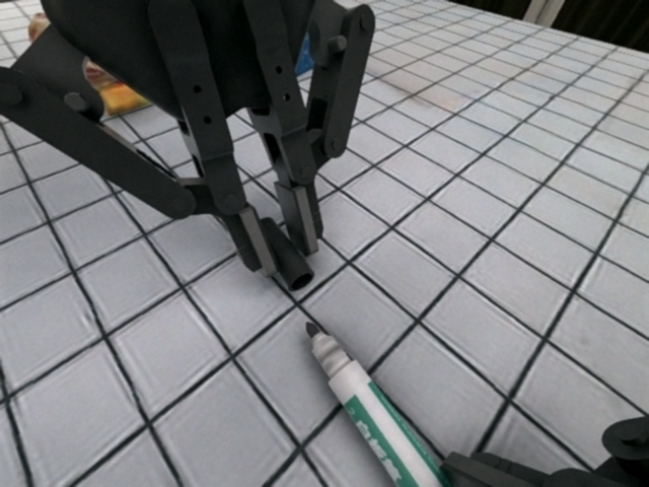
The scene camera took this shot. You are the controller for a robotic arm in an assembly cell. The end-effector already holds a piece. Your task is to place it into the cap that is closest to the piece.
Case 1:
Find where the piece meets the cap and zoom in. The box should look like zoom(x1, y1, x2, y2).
zoom(220, 270, 350, 400)
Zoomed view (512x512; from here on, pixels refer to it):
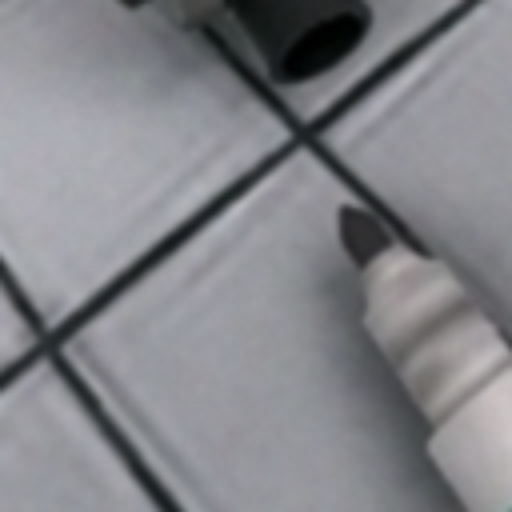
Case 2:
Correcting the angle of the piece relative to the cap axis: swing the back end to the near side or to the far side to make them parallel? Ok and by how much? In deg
2° to the near side
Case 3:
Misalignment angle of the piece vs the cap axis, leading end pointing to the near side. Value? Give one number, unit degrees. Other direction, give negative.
2
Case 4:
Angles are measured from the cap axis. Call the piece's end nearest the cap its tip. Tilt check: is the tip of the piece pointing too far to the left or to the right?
left
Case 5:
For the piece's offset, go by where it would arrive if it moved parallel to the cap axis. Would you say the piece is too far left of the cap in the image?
Yes
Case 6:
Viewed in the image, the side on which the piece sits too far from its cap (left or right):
Left
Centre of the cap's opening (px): (322, 45)
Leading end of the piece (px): (342, 206)
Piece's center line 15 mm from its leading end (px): (419, 314)
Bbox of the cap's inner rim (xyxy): [281, 13, 362, 77]
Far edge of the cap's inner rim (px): (333, 62)
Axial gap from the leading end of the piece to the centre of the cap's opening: 20 mm
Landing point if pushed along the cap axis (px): (258, 77)
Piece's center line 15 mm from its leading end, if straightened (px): (413, 318)
